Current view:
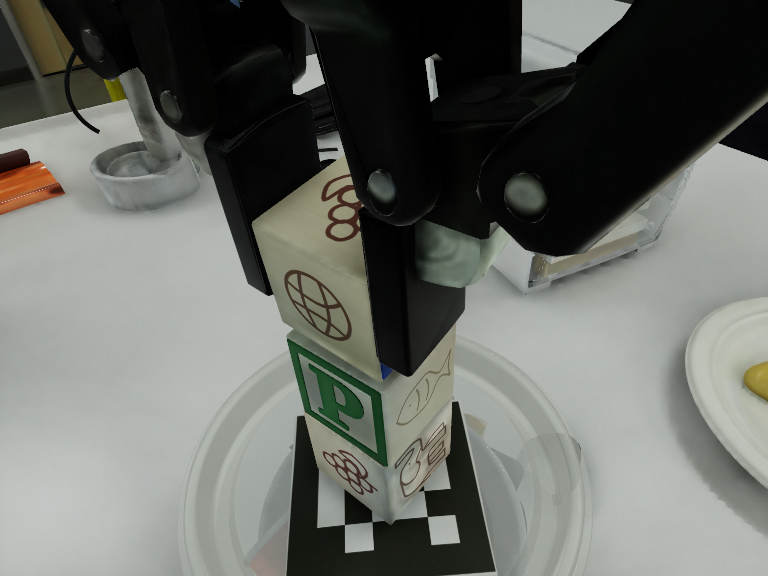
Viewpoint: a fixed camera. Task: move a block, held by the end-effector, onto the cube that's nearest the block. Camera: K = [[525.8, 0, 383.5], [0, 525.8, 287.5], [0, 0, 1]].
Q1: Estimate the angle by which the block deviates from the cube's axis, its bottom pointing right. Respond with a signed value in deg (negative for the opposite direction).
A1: 1

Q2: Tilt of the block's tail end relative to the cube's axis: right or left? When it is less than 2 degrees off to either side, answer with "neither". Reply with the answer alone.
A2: neither
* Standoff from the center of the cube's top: 5.0 mm
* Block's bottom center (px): (370, 309)
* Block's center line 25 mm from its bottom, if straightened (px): (361, 216)
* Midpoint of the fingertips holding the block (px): (352, 301)
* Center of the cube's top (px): (371, 324)
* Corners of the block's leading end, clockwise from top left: (280, 321), (361, 249), (459, 296), (381, 385)

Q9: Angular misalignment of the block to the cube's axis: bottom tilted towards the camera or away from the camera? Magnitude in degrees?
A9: Away, 6 degrees
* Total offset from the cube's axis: 0.2 mm
